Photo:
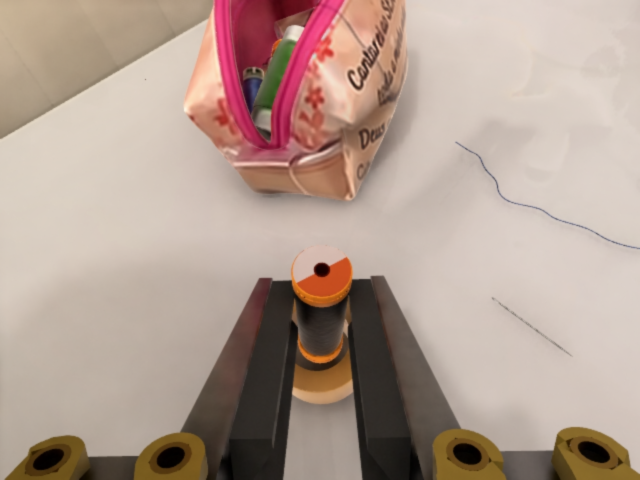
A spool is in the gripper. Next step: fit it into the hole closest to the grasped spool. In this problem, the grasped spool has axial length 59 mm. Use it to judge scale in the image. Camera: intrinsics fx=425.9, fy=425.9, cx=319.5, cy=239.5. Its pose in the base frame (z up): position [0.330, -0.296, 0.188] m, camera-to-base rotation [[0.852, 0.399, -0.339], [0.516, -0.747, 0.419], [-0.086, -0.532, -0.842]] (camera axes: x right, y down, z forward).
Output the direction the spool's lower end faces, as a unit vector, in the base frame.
[-0.07, -0.06, -1.00]
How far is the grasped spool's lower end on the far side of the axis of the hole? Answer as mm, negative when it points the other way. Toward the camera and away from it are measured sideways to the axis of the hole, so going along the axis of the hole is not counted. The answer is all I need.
-4
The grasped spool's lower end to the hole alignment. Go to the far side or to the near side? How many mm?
Far side, 4 mm
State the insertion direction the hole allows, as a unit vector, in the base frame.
[0.00, 0.00, -1.00]
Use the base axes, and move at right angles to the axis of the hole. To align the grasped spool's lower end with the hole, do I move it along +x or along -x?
-x
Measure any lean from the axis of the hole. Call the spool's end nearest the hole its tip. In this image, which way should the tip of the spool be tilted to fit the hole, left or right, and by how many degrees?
Right, 5 degrees
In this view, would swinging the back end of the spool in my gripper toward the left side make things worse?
No
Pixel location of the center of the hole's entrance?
(316, 335)
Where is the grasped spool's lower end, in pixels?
(320, 341)
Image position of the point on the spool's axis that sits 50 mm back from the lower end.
(321, 283)
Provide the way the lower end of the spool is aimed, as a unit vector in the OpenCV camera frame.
[-0.01, 0.55, 0.84]
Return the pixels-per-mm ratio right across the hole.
2.5
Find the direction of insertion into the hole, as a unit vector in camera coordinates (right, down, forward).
[0.09, 0.53, 0.84]
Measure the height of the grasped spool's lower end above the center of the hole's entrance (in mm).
3 mm
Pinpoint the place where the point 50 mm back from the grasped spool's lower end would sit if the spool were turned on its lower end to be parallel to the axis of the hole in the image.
(306, 286)
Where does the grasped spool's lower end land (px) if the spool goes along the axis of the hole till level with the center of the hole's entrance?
(320, 343)
